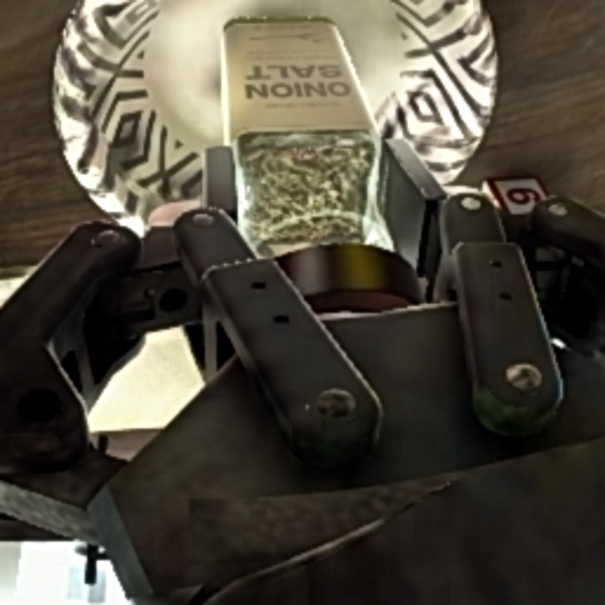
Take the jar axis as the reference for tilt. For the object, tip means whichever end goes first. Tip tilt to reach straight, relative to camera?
4° away from the camera.
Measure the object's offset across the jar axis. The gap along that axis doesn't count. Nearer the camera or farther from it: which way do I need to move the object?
Farther from it.
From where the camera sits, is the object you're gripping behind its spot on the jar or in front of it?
In front
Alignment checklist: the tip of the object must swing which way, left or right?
left
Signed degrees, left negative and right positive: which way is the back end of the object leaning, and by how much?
-2°
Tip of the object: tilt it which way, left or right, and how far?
2° to the left
